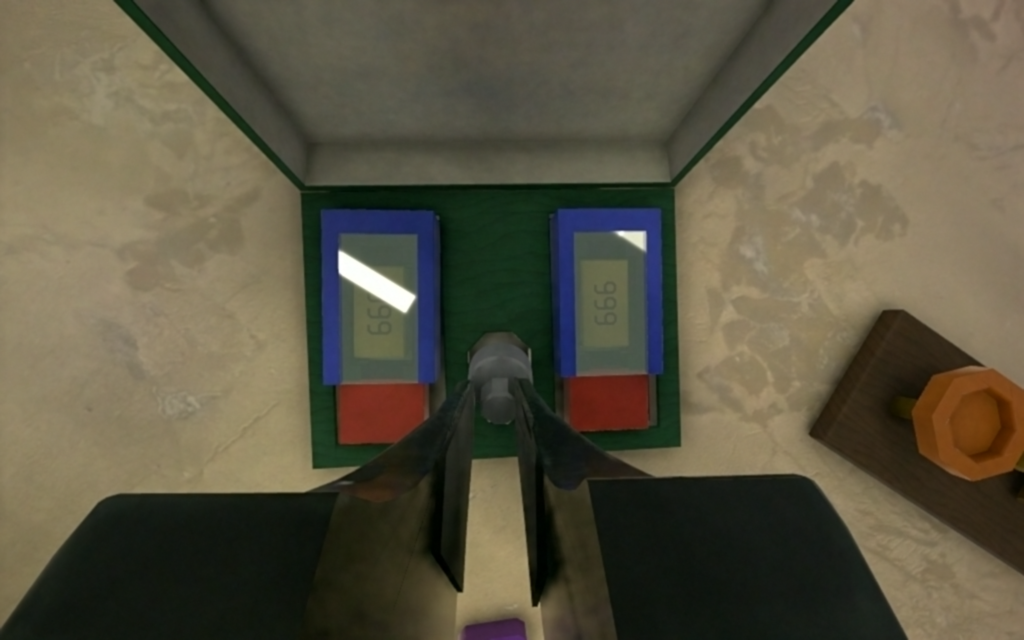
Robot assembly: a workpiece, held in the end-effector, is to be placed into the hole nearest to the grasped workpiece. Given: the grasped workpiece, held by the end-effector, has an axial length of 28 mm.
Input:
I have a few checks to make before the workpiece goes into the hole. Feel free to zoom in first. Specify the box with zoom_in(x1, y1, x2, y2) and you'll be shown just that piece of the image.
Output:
zoom_in(410, 280, 550, 420)
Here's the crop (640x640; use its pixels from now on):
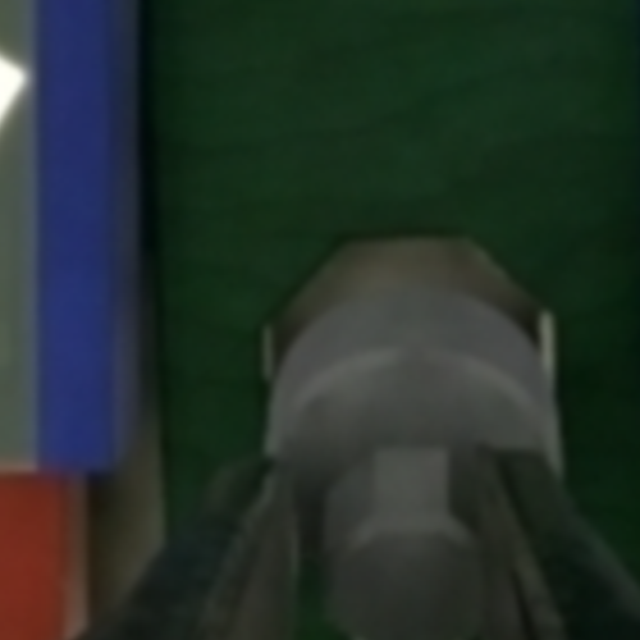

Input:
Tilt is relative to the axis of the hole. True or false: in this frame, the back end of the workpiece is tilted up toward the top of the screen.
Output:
False

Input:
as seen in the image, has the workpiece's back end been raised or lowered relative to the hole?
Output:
it's been lowered.

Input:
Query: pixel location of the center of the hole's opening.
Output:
(410, 383)

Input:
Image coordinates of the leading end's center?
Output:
(413, 405)

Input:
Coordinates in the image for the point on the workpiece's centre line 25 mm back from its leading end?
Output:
(411, 571)

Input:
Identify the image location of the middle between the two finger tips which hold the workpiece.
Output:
(406, 428)

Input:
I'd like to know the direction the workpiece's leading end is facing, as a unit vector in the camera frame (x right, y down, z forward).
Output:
[-0.02, -0.42, 0.91]

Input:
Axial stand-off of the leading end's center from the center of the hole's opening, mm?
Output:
Can't tell exactly from nearly end-on: probably 0 to 19 mm. A look from the side would settle it.

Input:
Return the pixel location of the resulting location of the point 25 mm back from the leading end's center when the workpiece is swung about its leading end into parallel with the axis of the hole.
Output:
(426, 450)

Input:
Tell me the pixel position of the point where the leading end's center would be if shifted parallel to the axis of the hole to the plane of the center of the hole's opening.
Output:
(407, 385)

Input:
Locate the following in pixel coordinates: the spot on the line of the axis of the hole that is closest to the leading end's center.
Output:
(416, 403)

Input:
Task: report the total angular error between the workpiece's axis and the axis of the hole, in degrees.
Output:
23.8°
